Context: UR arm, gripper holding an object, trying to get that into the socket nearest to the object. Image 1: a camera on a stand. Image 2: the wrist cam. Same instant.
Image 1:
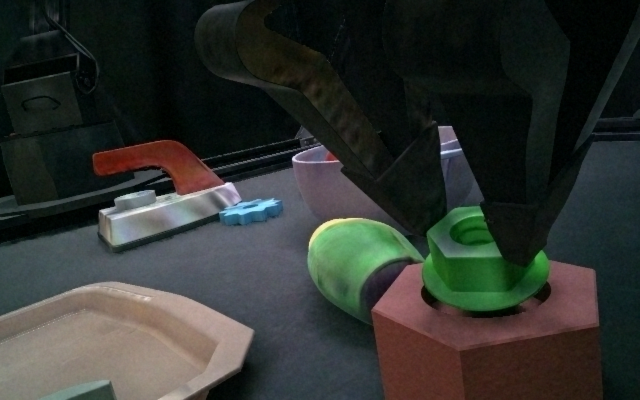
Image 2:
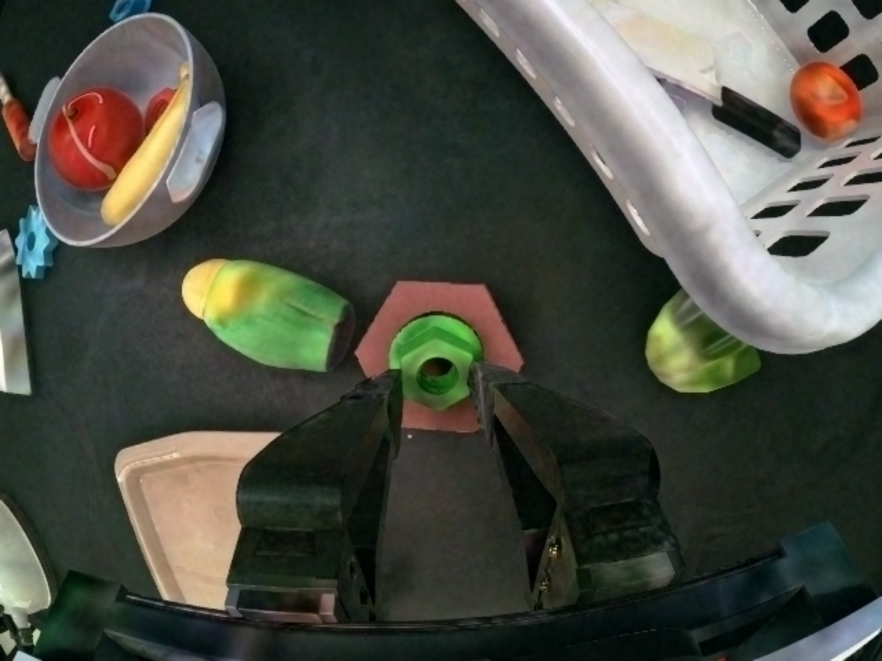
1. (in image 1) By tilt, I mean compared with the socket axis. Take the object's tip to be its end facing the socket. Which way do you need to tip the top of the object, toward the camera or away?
away
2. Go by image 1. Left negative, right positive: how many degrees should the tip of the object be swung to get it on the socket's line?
-2°
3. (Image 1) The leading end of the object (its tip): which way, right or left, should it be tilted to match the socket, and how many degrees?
Left, 2°
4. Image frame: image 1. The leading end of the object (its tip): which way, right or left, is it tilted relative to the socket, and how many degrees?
Right, 2°
